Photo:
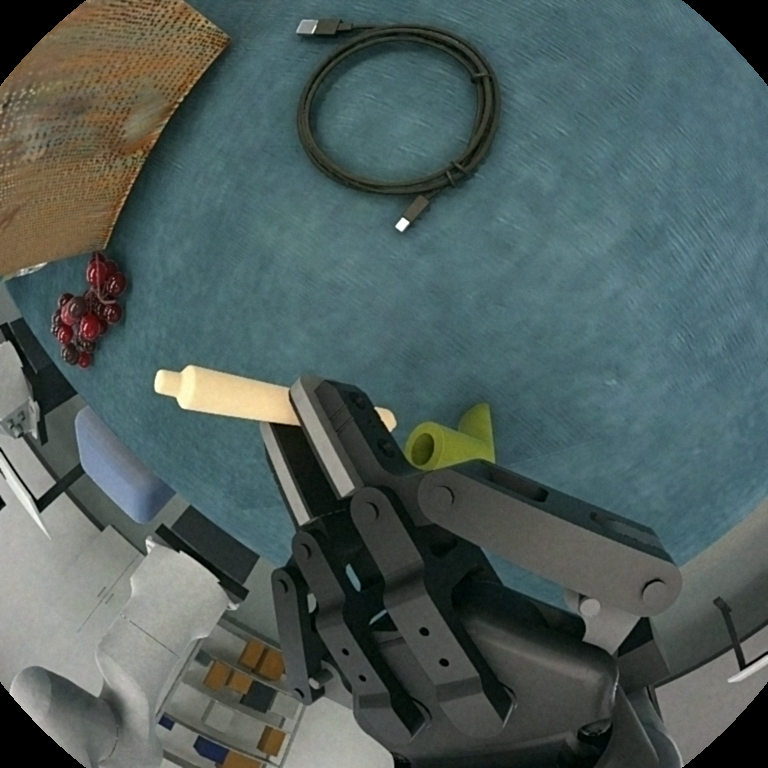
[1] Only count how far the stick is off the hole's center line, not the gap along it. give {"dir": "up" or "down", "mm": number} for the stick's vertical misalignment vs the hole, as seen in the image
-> {"dir": "up", "mm": 7}

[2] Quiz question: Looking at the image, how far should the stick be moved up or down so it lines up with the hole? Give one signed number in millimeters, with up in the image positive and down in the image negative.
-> -7 mm

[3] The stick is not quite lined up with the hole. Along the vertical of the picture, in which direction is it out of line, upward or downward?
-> Upward

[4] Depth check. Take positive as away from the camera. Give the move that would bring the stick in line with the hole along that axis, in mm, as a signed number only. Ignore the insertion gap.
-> -4

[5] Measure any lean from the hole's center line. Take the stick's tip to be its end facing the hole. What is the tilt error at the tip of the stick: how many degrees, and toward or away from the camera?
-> 22° away from the camera

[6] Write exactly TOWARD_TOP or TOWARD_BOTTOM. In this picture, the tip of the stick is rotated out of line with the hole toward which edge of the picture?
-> TOWARD_TOP

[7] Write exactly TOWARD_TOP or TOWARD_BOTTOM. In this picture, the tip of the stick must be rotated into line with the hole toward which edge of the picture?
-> TOWARD_BOTTOM
